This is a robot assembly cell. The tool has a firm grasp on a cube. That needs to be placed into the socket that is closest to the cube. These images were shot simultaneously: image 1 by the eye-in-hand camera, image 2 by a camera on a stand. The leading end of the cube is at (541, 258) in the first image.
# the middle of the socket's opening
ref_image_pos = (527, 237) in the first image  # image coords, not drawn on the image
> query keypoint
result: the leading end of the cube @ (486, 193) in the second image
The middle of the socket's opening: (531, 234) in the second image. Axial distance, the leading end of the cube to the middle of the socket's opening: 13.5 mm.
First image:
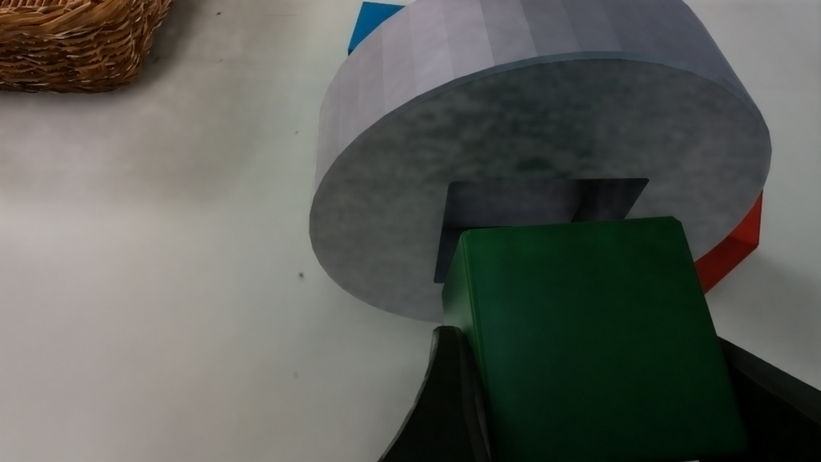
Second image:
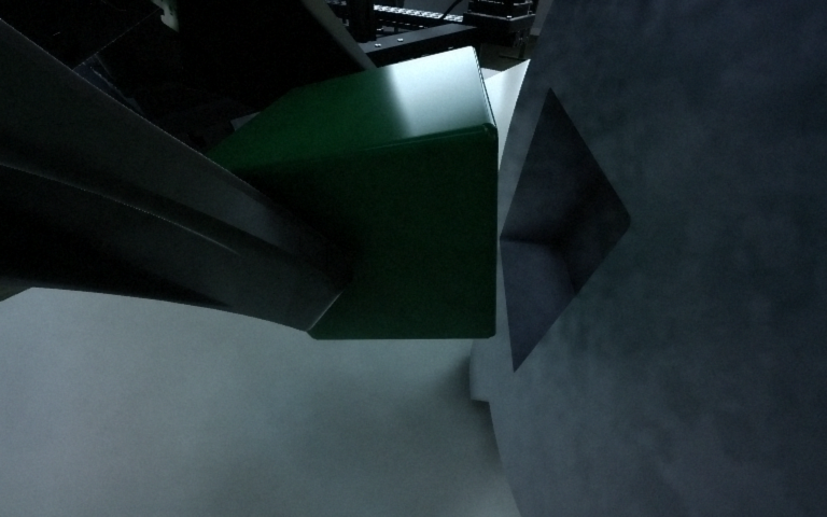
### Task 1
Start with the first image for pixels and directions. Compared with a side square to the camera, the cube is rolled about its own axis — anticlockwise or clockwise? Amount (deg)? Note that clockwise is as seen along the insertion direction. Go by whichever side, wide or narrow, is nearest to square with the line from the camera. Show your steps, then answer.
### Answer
Across its leading end, its midline runs from (448, 264) to (631, 251)
Square to the camera, that would run from (450, 273) to (640, 241)
So it's rolled about 19° clockwise
Answer: 19° clockwise
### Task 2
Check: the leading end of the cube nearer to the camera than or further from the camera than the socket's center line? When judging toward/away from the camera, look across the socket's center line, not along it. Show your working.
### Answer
The first image: leading end at (541, 258), socket at (527, 237)
The second image: leading end at (486, 193), socket at (531, 234)
Let g be the gap along the axis, d the offset away from the first image's camera, and s the offset to the right in the first image
s ≈ 2.4 mm
In the first image it looks 6.1 mm out along the axis: 0.85 g + 0.53 d = 6.1
In the second image it looks -8.6 mm across the axis (down is positive): 0.93 d + 0.35 s = -8.6
Solving: g = 13.5 mm, d = -10.2 mm
Answer: Nearer
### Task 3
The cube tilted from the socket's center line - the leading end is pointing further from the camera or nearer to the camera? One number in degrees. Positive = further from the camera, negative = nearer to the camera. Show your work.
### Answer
If it were straight, the cube would be seen about 61° from end-on
It's seen about 73° from end-on
Its tail end leans 73 - 61 = 12° further from the camera, so its leading end points nearer to the camera
Answer: -12
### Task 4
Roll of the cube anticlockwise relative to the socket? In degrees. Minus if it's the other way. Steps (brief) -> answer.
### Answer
Across its leading end, its midline runs from (448, 264) to (631, 251)
Matched to the socket, that would run from (449, 264) to (631, 252)
So it's rolled about 1° anticlockwise
Answer: 1
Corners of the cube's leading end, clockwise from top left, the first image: (461, 227), (681, 213), (596, 279), (440, 290)
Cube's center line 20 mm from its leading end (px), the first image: (556, 333)
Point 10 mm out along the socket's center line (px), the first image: (534, 266)
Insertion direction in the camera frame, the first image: [-0.06, -0.82, 0.57]
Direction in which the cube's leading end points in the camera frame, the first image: [-0.09, -0.92, 0.38]
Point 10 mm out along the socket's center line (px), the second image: (491, 231)
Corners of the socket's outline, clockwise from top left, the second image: (549, 85), (634, 221), (513, 374), (499, 238)
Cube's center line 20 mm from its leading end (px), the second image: (404, 203)
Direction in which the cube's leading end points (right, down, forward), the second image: [0.97, -0.07, -0.22]
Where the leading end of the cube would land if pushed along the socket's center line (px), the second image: (544, 198)
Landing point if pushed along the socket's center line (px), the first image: (531, 217)
